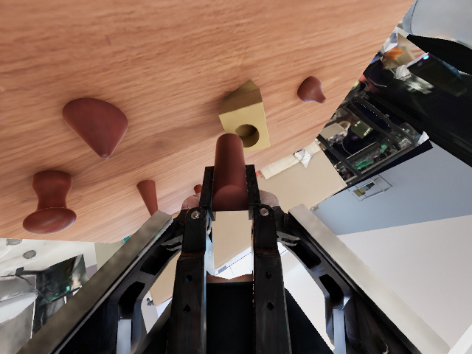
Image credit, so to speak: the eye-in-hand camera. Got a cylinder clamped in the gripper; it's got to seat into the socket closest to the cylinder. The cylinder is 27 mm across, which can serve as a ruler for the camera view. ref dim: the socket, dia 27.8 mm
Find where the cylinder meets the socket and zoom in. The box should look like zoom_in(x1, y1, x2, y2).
zoom_in(150, 110, 300, 260)
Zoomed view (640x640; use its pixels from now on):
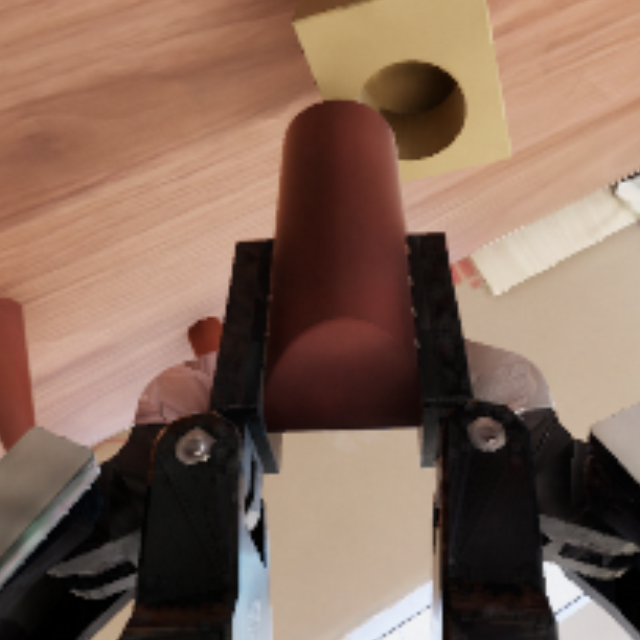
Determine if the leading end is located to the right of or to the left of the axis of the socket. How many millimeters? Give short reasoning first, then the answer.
Leading end at x=339, y=149, socket at x=410, y=113
Gap along the axis ≈ 13.1 mm
Pushed straight in, it lands at x=343, y=120
Its miss has a component of 66.7 px to the left
Scale that way ≈ 3.97 px/mm
Offset = 66.7 / 3.97 = 16.8 mm
Answer: left, 16.8 mm
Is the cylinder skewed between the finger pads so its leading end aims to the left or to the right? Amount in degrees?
left, 1°
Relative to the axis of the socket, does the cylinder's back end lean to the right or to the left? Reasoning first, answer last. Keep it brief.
Leading end at x=339, y=149
50 mm back along its center line: x=342, y=308
If it were straight, that would be at x=318, y=306
The difference has a component of 23.4 px to the right
At about 5.5 px/mm, that's 23.4 / 5.5 = 4.3 mm
Its back end leans asin(4.3 / 50) = 5° that way, so its leading end points to the left
Answer: right
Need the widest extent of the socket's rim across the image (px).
112 px
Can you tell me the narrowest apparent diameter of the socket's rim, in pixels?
99 px
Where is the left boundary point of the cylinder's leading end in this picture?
x=282, y=148
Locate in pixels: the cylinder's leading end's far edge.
x=339, y=194
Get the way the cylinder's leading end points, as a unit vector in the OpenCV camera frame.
[-0.04, -0.73, 0.68]
